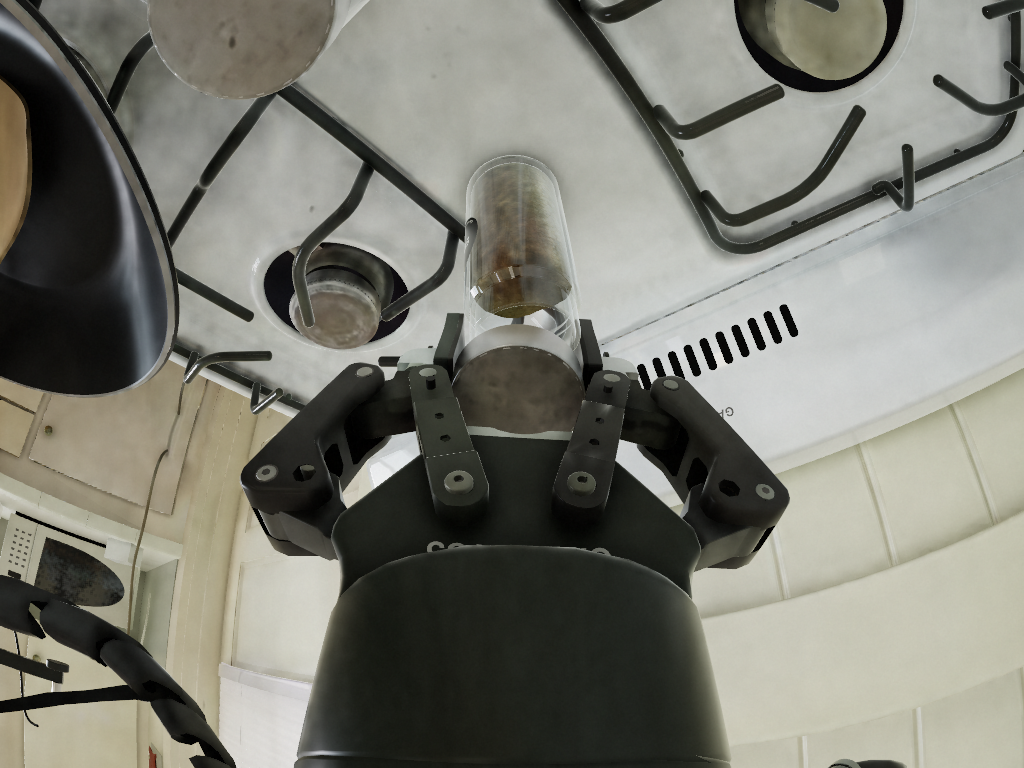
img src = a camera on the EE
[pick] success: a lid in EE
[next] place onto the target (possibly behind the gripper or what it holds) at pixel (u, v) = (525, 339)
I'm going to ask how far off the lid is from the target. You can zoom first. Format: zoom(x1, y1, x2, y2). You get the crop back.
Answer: zoom(440, 290, 660, 510)
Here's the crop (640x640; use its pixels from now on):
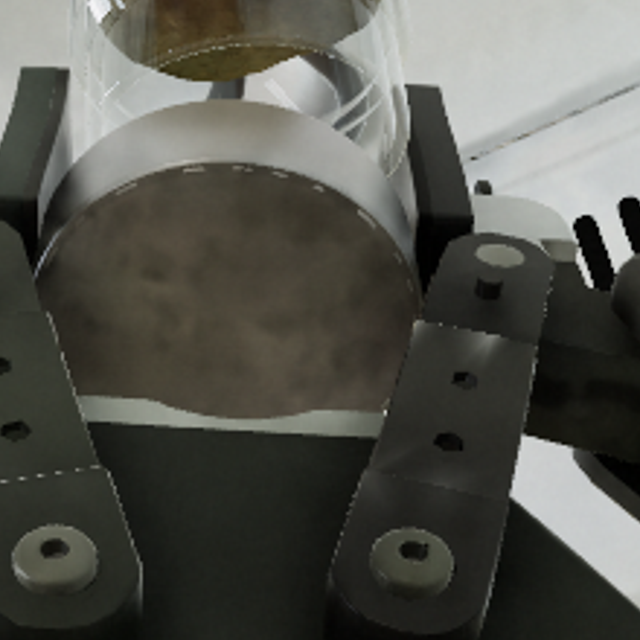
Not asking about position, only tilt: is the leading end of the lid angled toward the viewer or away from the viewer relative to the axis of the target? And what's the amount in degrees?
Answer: 23 degrees away
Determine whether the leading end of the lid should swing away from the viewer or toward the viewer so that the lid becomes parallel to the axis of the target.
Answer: toward
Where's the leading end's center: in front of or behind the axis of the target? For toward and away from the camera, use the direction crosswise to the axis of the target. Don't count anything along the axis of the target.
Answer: behind
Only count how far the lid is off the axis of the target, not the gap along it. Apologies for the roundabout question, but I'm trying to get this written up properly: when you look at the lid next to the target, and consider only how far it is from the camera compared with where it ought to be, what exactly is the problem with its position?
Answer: It's too far from the camera
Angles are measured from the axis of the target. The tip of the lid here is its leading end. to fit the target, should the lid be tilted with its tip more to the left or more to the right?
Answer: left
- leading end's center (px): (225, 262)
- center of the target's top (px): (249, 144)
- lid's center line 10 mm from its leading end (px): (225, 312)
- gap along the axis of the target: 11.4 mm
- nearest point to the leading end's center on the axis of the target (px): (255, 223)
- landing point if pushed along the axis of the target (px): (220, 185)
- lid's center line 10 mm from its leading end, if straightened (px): (230, 335)
